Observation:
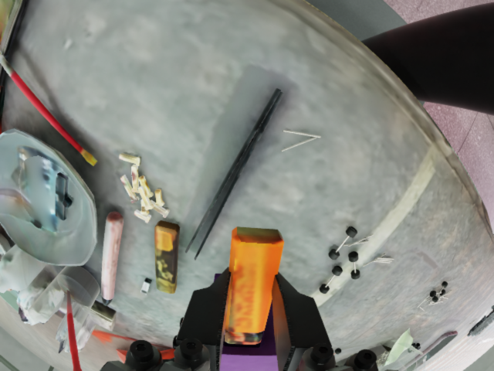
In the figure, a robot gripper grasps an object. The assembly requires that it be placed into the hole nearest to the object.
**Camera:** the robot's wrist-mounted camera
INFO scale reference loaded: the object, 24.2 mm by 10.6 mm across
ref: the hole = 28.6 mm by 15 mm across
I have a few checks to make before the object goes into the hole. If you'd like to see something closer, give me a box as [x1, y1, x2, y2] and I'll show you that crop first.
[170, 221, 320, 371]
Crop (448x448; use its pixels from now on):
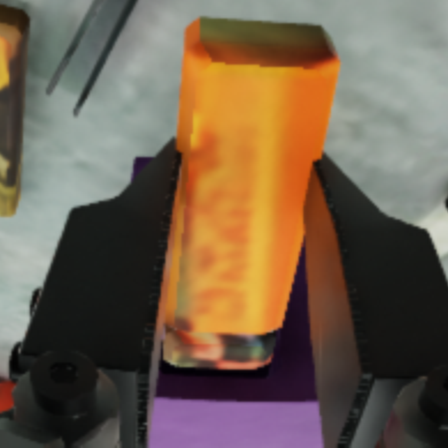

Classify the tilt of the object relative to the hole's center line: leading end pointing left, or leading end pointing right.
left

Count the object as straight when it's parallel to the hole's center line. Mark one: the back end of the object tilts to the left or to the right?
right

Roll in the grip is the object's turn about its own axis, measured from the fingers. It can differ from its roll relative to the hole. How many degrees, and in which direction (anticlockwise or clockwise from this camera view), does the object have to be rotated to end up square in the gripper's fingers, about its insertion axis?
3.6°, clockwise

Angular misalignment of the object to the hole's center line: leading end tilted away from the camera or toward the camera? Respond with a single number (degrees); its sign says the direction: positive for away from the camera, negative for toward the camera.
-6.8

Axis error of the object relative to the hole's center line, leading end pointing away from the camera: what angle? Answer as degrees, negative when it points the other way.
-6.8

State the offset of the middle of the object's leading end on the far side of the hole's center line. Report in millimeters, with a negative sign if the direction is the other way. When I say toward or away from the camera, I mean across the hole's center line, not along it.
-2.4

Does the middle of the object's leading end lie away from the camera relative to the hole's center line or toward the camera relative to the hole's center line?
toward
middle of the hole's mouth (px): (217, 349)
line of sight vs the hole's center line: 29.3°
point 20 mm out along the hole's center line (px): (221, 303)
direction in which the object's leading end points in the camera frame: [-0.10, 0.96, 0.27]
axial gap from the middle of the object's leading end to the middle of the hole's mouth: 1.6 mm
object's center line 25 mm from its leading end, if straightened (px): (221, 295)
